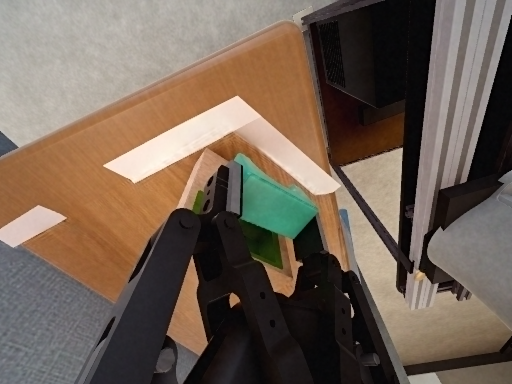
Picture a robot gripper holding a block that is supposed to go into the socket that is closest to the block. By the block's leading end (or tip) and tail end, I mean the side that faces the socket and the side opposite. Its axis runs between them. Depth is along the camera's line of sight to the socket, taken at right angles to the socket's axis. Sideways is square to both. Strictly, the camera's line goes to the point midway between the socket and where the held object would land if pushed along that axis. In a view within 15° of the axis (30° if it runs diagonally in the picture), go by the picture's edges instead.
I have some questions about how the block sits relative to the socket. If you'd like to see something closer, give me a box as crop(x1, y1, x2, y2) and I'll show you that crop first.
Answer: crop(120, 100, 310, 290)
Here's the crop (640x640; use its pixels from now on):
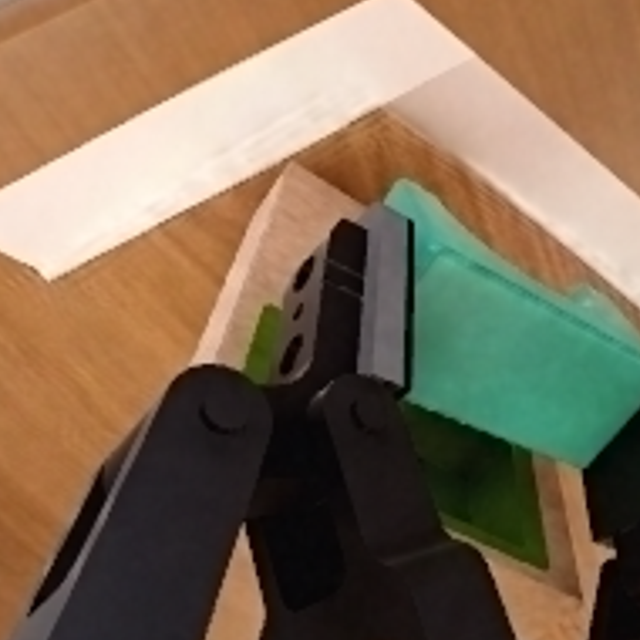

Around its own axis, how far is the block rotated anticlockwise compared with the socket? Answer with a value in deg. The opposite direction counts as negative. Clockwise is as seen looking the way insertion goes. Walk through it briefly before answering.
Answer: Across its leading end, its midline runs from [328, 331] to [557, 428]
Matched to the socket, that would run from [327, 319] to [564, 441]
So it's rolled about 9° anticlockwise
So: +9

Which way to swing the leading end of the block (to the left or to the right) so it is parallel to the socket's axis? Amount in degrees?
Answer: 6° left

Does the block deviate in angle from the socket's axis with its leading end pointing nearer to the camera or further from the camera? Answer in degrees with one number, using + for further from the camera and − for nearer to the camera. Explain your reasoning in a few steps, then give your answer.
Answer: Leading end at [455, 384]
20 mm back along its center line: [512, 311]
If it were straight, that would be at [517, 321]
The difference has a component of 5.8 px further from the camera
At about 2.05 px/mm, that's 5.8 / 2.05 = 2.8 mm
Its tail end leans asin(2.8 / 20) = 8° that way, so its leading end points nearer to the camera
So: -8

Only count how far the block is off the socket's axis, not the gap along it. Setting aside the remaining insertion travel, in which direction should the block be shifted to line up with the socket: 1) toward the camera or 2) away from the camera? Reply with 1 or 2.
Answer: 1

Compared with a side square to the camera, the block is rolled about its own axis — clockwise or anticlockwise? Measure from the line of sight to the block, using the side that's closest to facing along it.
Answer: Anticlockwise

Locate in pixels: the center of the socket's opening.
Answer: [407, 436]

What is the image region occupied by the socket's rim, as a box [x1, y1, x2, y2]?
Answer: [261, 323, 525, 550]

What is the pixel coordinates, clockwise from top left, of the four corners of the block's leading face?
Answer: [320, 291], [535, 388], [584, 474], [338, 379]

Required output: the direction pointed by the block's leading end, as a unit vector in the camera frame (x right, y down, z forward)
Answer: [-0.57, 0.76, 0.30]

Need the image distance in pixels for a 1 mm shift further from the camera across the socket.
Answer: 2.9

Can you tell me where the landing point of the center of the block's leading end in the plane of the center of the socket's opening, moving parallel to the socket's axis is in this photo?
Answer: [413, 426]

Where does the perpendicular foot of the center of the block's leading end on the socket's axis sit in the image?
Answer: [449, 394]
